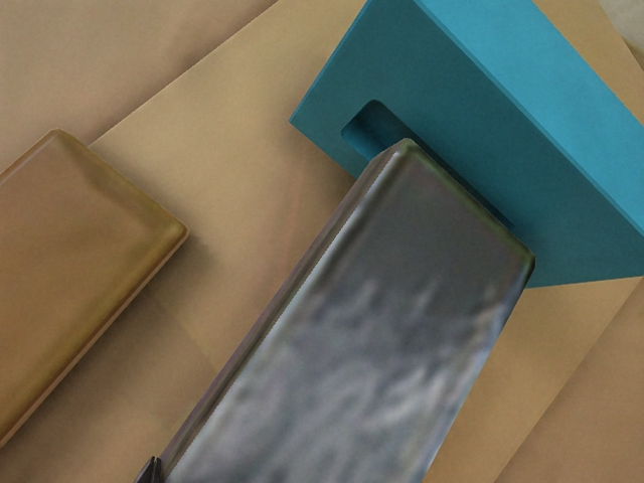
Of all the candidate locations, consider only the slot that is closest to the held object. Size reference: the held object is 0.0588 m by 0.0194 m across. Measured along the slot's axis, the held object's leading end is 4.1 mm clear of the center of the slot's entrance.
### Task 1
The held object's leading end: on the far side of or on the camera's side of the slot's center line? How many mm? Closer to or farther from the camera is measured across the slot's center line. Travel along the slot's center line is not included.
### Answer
camera's side, 2 mm
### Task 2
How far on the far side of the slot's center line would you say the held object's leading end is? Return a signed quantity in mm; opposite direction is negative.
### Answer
-2
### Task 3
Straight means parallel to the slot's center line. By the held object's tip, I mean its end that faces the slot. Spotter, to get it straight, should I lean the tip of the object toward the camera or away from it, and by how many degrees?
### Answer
Away from the camera, 10°
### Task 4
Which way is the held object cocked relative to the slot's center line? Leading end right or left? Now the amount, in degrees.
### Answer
right, 5 degrees
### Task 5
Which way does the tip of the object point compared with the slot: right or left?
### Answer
Right
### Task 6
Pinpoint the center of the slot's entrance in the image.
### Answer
(425, 180)
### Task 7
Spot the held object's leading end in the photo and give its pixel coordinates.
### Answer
(459, 202)
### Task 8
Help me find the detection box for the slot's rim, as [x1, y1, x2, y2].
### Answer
[337, 95, 520, 245]
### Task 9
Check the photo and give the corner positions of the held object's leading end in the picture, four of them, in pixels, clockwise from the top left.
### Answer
(380, 150), (409, 133), (540, 255), (498, 256)
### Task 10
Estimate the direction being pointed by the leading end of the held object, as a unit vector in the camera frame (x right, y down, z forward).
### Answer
[0.56, -0.79, 0.23]
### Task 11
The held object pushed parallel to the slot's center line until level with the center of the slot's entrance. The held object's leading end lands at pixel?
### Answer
(463, 192)
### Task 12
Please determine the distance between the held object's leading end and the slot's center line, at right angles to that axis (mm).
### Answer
13 mm
